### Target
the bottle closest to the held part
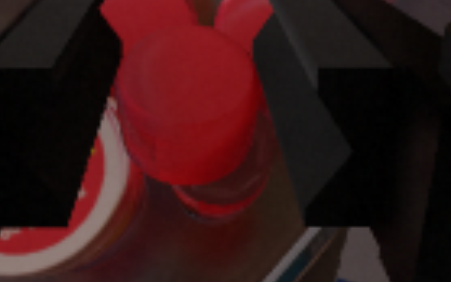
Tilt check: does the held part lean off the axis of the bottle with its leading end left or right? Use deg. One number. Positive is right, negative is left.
-1
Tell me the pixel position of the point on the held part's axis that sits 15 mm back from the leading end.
(187, 84)
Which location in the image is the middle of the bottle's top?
(222, 139)
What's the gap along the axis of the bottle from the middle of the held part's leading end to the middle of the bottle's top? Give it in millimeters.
Hard to tell when looking along the axis: probably 0 to 11 mm. A side view would settle it.
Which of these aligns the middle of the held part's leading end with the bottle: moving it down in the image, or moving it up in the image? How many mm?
1.4 mm down
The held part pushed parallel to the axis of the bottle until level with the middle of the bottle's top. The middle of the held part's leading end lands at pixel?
(188, 133)
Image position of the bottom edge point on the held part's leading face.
(187, 186)
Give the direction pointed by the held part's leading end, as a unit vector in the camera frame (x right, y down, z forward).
[-0.01, 0.61, 0.79]
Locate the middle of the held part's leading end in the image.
(187, 128)
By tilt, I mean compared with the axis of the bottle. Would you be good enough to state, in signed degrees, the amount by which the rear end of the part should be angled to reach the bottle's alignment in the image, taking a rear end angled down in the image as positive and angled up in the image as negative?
+22°
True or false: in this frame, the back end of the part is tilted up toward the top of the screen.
True
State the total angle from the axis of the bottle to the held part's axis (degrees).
22
